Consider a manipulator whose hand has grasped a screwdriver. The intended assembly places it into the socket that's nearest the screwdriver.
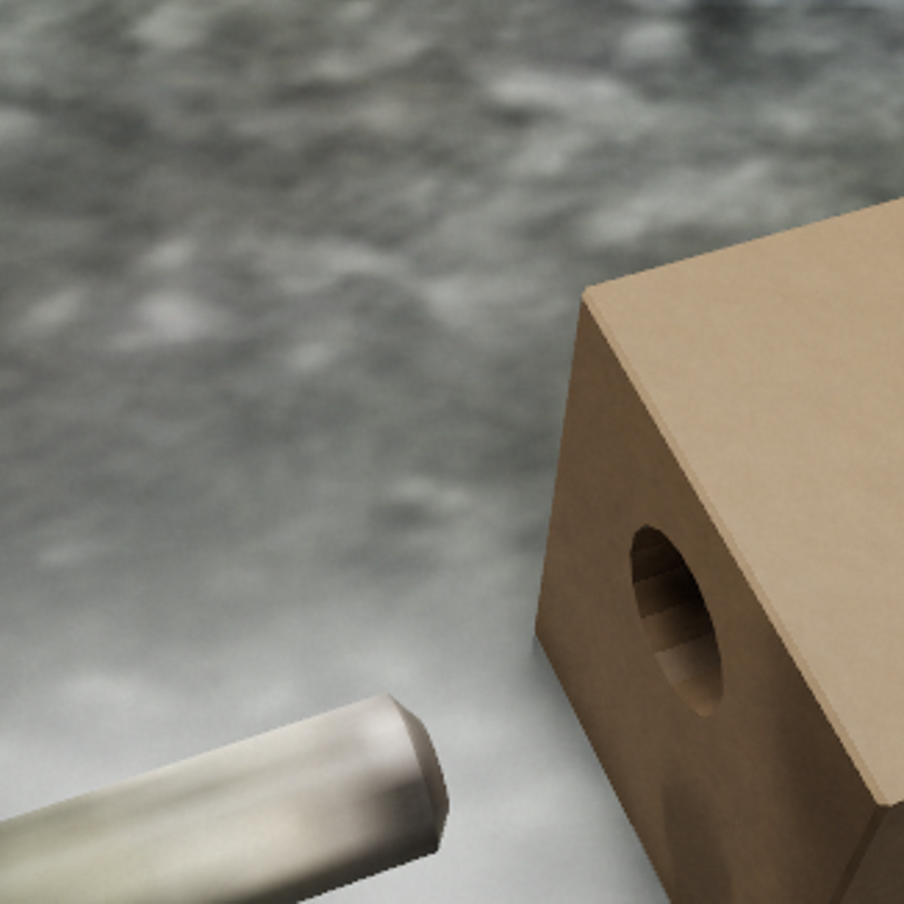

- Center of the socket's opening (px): [674, 620]
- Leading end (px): [433, 764]
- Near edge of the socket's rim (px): [707, 607]
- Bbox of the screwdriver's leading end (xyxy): [409, 693, 458, 836]
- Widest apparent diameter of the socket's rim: 202 px
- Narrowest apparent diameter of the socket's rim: 66 px
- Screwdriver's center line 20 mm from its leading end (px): [196, 847]
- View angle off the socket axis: 71 degrees
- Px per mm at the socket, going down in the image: 12.0
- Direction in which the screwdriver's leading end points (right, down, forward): [0.91, -0.27, 0.31]
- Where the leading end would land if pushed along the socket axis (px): [660, 679]

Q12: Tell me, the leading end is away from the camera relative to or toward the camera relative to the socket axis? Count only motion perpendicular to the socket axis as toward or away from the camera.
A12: Away

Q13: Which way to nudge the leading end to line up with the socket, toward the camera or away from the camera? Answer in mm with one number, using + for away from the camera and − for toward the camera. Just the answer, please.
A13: -9

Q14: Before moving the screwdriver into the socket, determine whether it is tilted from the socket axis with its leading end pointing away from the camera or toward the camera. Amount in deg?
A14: Toward, 3 degrees

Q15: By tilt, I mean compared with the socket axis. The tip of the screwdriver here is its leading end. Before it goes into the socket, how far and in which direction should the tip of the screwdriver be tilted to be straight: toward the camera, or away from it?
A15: 3° away from the camera

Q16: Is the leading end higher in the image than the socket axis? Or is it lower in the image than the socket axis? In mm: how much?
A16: Lower, 4 mm

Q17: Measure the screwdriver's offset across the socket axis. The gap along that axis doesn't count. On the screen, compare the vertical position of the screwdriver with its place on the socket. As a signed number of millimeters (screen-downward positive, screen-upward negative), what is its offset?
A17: +4 mm
